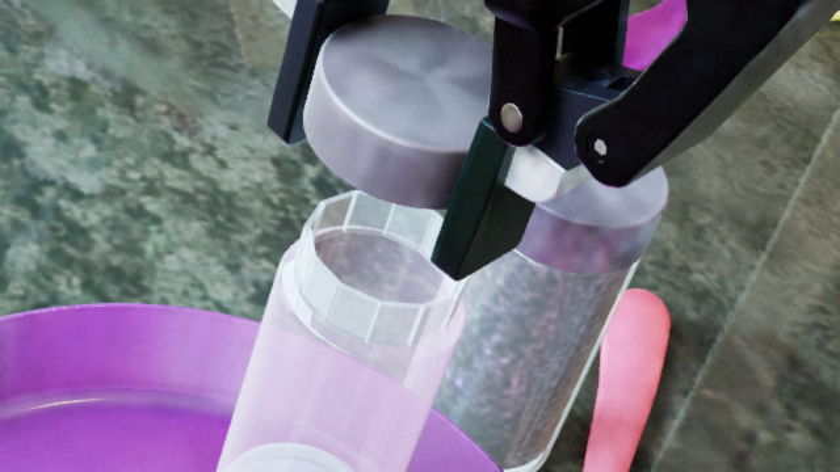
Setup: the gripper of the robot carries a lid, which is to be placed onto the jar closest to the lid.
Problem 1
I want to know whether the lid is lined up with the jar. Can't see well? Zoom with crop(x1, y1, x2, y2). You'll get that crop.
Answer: crop(150, 32, 590, 472)
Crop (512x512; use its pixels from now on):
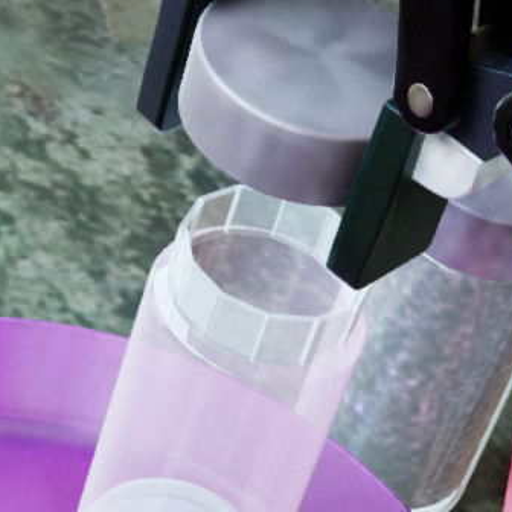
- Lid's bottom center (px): [299, 123]
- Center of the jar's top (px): [277, 250]
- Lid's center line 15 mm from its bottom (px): [321, 55]
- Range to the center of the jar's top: 41.3 cm
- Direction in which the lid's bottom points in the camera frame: [-0.24, 0.73, 0.64]
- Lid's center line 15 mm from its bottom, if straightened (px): [323, 55]
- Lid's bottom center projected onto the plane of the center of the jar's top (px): [252, 262]

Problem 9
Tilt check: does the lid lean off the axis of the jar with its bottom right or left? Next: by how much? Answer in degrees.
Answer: Right, 1.3°

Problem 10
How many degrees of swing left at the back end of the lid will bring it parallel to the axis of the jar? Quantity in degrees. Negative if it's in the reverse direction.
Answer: -1.3

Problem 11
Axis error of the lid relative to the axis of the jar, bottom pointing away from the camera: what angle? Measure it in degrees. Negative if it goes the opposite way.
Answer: 0.7

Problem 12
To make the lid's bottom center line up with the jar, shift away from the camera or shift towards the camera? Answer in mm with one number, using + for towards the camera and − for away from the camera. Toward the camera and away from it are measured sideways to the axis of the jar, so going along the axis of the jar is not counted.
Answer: -5.6

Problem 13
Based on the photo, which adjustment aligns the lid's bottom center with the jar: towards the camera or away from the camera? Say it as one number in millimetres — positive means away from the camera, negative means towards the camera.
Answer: 5.6
